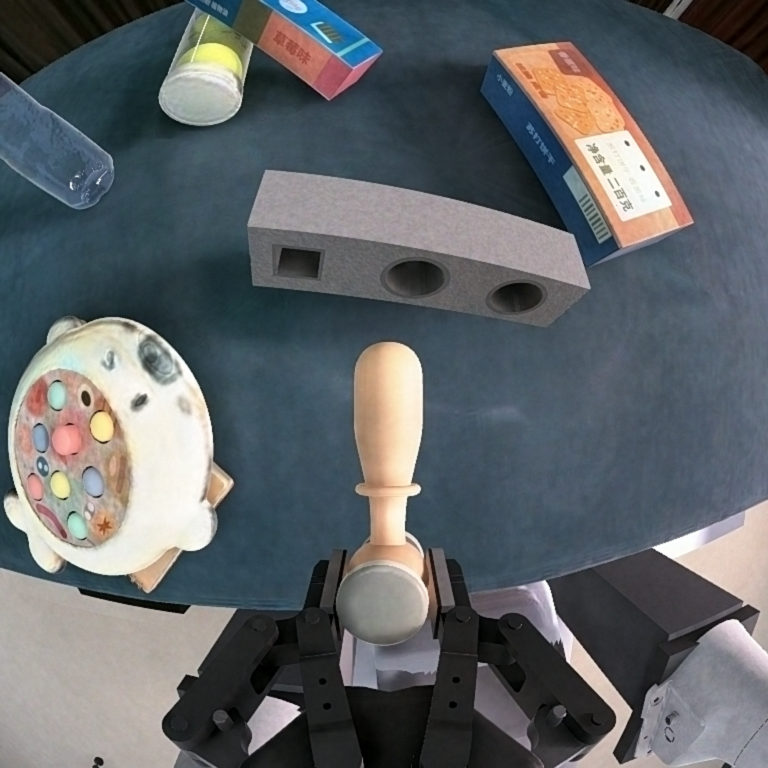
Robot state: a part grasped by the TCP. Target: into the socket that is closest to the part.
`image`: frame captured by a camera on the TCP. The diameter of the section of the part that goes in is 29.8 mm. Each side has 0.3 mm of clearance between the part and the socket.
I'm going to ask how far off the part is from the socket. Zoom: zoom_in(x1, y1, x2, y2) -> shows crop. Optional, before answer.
zoom_in(120, 190, 570, 640)
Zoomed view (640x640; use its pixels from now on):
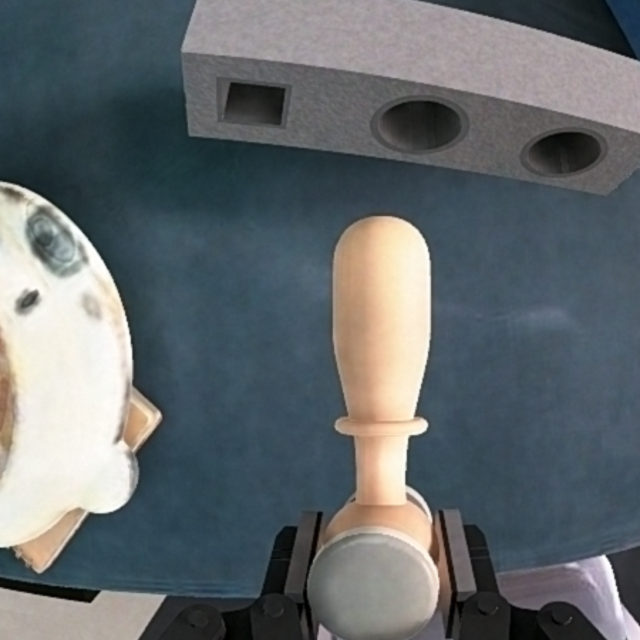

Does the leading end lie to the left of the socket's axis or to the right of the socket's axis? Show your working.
Leading end at (381, 218), socket at (419, 126)
Gap along the axis ≈ 41.5 mm
Pushed straight in, it lands at (382, 115)
Its miss has a component of 37.1 px to the left
Scale that way ≈ 2.79 px/mm
Offset = 37.1 / 2.79 = 13.3 mm
Answer: left

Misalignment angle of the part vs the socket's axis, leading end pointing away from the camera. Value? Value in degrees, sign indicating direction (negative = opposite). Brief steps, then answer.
If it were straight, the part would be seen about 63° from end-on
It's seen about 74° from end-on
Its rear end leans 74 - 63 = 11° further from the camera, so its leading end points nearer to the camera
Answer: -11

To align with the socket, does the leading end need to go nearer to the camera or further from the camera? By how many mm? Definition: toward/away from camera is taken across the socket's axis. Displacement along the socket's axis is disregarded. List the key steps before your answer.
Leading end at (381, 218), socket at (419, 126)
Gap along the axis ≈ 41.5 mm
Pushed straight in, it lands at (382, 115)
Its miss has a component of 11.7 px nearer to the camera
Scale that way ≈ 1.68 px/mm
Offset = 11.7 / 1.68 = 7.0 mm
Answer: further, 7.0 mm
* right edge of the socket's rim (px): (461, 126)
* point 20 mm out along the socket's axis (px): (421, 172)
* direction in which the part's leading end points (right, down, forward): [0.00, -0.98, 0.17]
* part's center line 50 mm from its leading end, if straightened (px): (380, 375)
